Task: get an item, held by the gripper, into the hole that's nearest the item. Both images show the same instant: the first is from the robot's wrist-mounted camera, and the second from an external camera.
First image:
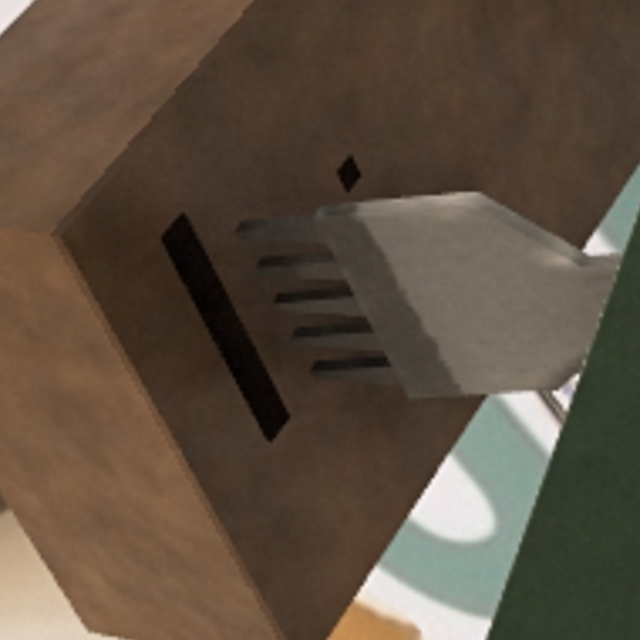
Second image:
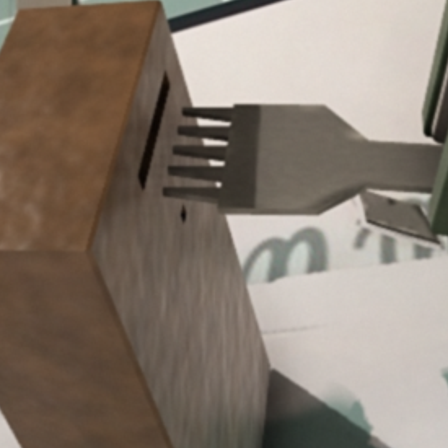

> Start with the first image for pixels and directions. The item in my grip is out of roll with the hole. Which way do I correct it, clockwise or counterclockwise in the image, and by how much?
Clockwise, by 3°.

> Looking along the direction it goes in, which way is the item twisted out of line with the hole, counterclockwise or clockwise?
It's twisted 3° counterclockwise out of line.

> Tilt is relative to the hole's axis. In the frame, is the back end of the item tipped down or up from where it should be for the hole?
up

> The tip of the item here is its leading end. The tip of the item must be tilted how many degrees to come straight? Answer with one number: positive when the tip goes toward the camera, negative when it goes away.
-4°

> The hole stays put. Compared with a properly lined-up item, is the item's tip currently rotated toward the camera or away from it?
The tip is rotated 4° toward the camera.

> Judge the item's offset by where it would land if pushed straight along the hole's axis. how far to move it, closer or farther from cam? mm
closer, 3.2 mm

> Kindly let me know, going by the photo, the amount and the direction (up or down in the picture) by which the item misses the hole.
Up, 2.5 mm

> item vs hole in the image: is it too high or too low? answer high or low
high
